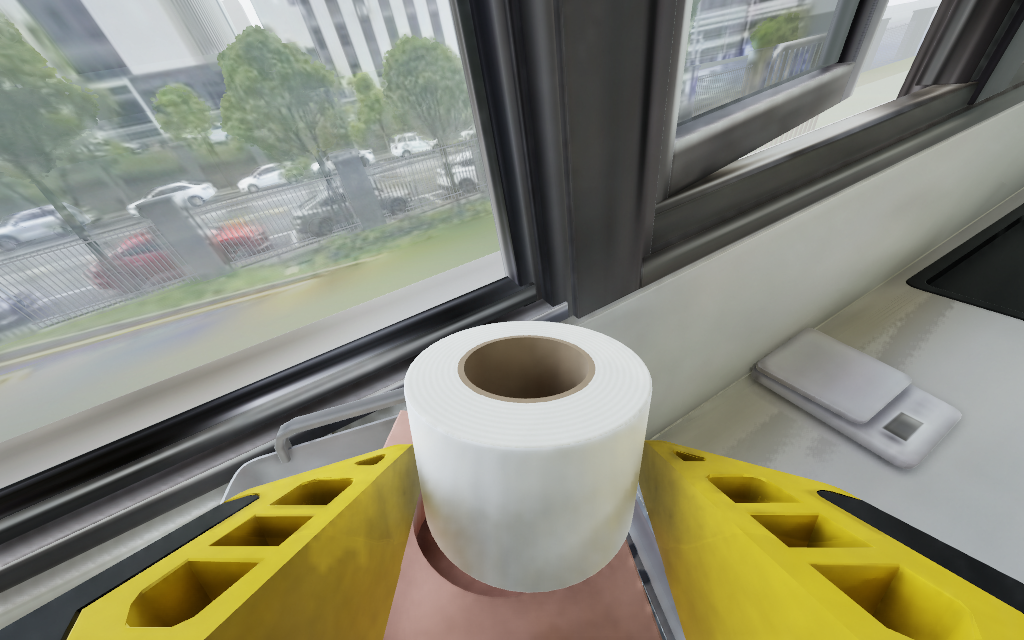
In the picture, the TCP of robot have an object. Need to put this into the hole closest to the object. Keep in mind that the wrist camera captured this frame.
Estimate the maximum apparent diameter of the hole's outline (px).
170

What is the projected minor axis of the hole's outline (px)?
155

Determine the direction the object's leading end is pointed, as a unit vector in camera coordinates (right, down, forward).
[0.03, 0.93, 0.36]

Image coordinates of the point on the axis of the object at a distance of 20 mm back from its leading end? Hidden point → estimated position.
[526, 428]

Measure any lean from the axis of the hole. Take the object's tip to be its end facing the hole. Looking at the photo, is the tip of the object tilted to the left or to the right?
To the right.

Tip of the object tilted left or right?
Right

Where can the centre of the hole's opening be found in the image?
[498, 500]

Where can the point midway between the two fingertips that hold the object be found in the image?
[527, 458]

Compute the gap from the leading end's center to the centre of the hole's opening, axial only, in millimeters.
28.1

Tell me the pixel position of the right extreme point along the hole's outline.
[581, 515]

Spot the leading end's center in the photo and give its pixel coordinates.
[527, 478]

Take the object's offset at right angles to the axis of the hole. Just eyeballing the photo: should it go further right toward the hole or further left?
It should go further left.

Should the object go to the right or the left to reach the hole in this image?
The left

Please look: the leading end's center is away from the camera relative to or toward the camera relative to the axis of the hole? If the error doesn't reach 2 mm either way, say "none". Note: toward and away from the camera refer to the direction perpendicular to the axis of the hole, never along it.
Toward

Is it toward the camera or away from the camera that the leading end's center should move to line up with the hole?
Away

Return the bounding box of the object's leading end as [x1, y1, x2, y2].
[424, 415, 633, 594]

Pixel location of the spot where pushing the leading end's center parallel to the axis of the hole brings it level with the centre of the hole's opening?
[517, 538]

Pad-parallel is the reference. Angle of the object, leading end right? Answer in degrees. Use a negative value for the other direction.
-2

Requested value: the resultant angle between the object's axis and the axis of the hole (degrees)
7
